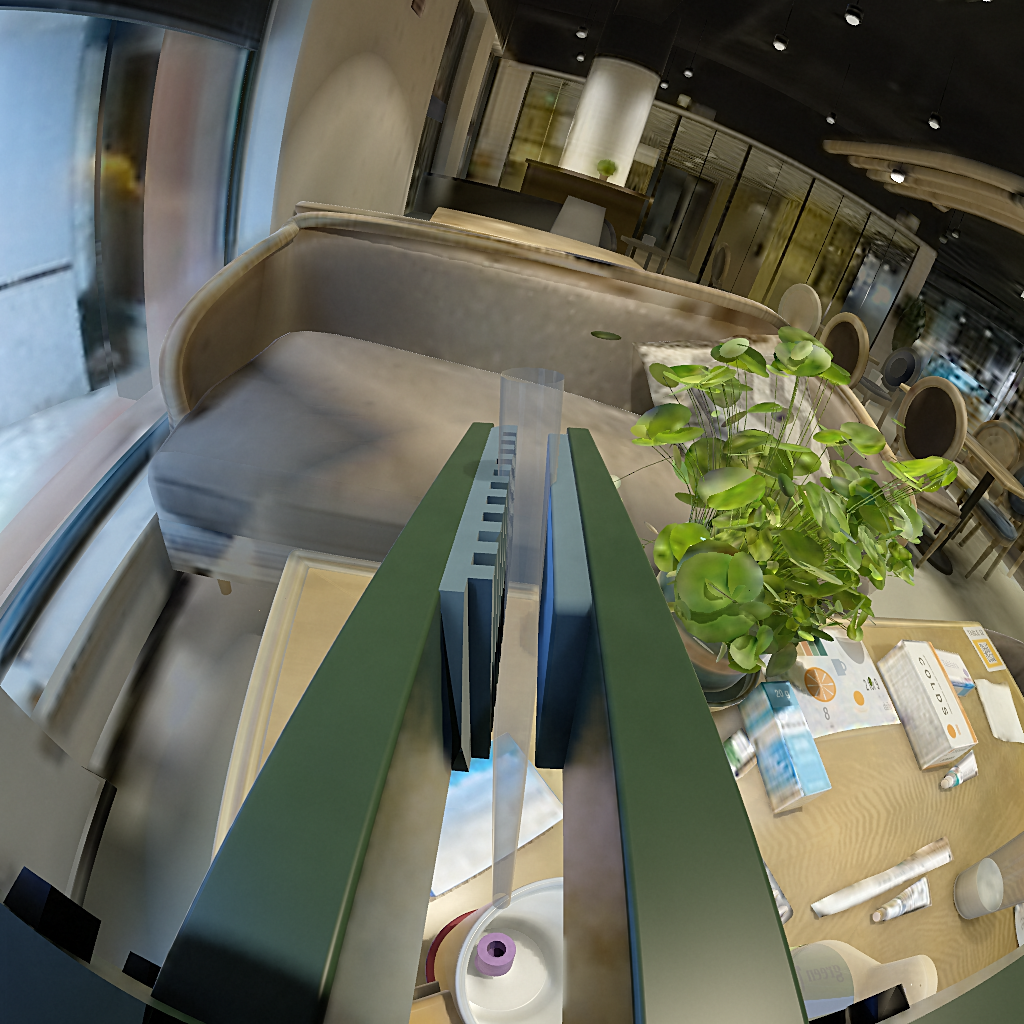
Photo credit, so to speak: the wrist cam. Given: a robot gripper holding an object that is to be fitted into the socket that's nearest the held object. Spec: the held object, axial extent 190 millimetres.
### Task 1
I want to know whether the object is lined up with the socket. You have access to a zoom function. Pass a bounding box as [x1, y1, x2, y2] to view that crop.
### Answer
[440, 860, 580, 1000]
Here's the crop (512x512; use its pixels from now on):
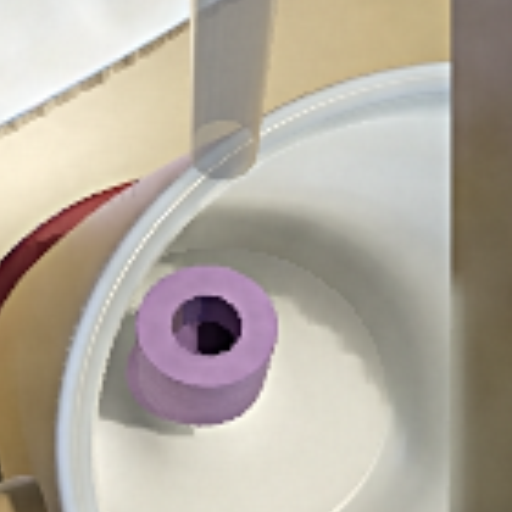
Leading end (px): (223, 150)
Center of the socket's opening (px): (206, 325)
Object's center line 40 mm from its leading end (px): (231, 40)
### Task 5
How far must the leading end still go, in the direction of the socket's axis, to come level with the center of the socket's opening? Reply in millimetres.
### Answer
Hard to tell from nearly end-on: about 63 to 92 mm. A look from the side would help.
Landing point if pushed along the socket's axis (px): (208, 302)
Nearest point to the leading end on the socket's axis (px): (221, 181)
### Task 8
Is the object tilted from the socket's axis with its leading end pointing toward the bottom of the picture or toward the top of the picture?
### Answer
Up
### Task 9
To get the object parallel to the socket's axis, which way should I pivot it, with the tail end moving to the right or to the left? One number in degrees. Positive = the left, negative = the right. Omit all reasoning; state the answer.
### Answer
-1
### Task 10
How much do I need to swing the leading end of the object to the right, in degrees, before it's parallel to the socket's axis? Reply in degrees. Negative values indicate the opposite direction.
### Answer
-1
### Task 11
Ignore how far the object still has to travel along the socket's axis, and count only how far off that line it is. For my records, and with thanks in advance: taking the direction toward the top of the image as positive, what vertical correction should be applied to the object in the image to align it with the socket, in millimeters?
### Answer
-3.7 mm
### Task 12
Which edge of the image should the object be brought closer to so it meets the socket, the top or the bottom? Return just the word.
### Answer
bottom
